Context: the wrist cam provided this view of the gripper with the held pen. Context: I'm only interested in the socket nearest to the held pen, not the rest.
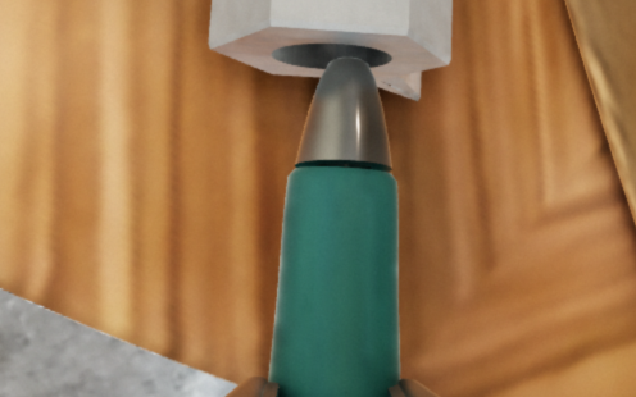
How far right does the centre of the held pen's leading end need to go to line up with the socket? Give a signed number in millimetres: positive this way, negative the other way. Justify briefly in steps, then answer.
Leading end at (348, 61), socket at (331, 57)
Gap along the axis ≈ 1.2 mm
Pushed straight in, it lands at (349, 48)
Its miss has a component of 17.3 px right
Scale that way ≈ 10.42 px/mm
Offset = 17.3 / 10.42 = 1.7 mm
Answer: -1.7
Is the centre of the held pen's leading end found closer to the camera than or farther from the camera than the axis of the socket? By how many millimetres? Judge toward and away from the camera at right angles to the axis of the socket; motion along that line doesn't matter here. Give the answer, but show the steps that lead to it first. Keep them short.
Leading end at (348, 61), socket at (331, 57)
Gap along the axis ≈ 1.2 mm
Pushed straight in, it lands at (349, 48)
Its miss has a component of 10.0 px closer to the camera
Scale that way ≈ 2.41 px/mm
Offset = 10.0 / 2.41 = 4.1 mm
Answer: 4.1 mm closer
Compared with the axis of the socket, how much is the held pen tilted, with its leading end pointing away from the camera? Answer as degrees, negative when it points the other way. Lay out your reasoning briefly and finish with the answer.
If it were straight, the held pen would be seen about 77° from end-on
It's seen about 73° from end-on
Its rear end leans 77 - 73 = 4° closer to the camera, so its leading end points farther from the camera
Answer: +4
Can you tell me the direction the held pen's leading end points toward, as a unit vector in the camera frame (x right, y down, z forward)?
[0.03, -0.97, 0.25]
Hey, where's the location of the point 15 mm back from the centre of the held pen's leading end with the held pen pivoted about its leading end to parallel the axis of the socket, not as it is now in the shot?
(341, 223)
